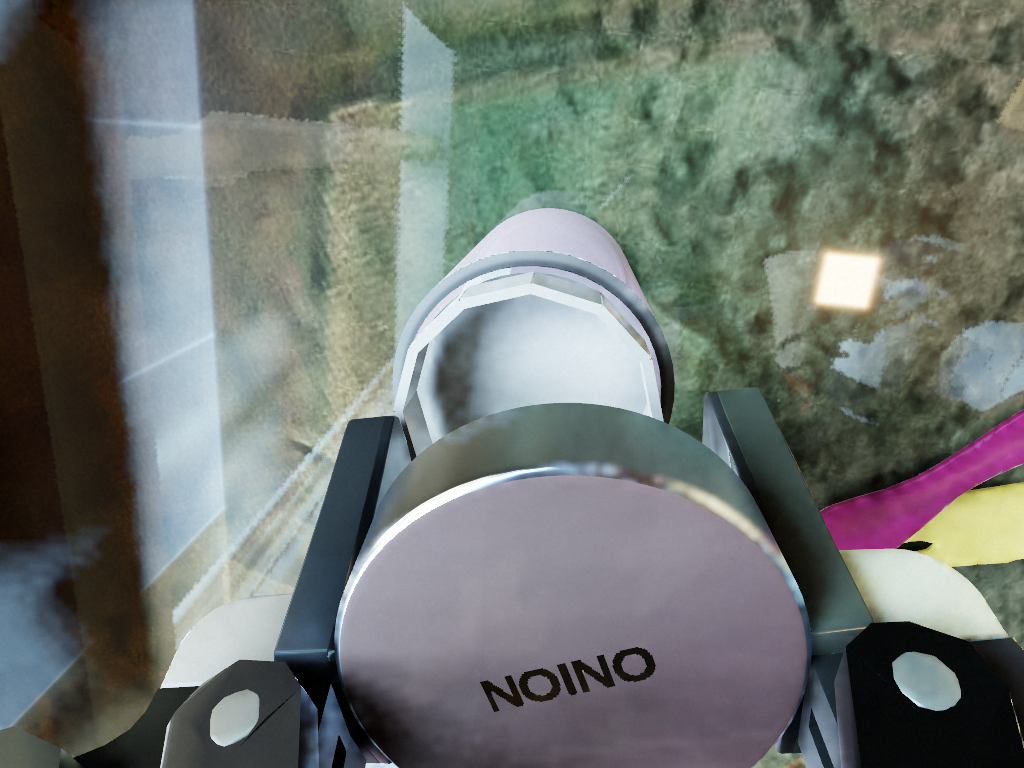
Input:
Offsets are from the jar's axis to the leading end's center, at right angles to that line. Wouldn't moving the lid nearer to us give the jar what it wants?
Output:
Yes

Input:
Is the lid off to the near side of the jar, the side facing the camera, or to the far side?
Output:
far

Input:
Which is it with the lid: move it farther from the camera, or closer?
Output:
Move it closer to the camera, 9 mm.

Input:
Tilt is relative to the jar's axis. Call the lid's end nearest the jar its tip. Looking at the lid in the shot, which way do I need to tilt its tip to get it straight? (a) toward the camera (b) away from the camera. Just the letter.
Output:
b

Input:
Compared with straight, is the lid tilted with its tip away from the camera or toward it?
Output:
It's tilted with its tip toward the camera.

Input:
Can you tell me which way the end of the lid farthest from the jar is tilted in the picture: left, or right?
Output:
Right

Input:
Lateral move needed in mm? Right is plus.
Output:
-6 mm
